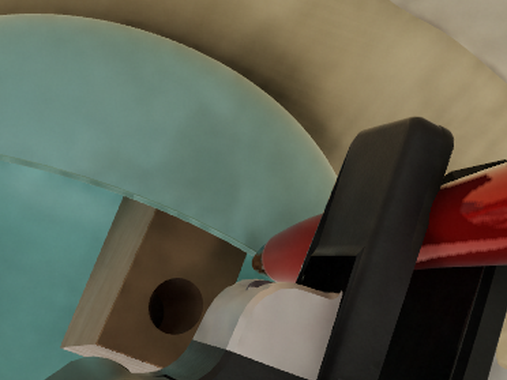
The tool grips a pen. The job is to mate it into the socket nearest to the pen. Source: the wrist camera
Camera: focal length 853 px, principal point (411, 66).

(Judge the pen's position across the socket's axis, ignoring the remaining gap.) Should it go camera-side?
Yes.

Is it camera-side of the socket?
No.

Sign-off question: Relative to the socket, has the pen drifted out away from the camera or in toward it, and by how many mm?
Out away from the camera, 3.2 mm

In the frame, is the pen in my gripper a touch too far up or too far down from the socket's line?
up

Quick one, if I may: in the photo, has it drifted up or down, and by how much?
Up, 5.4 mm
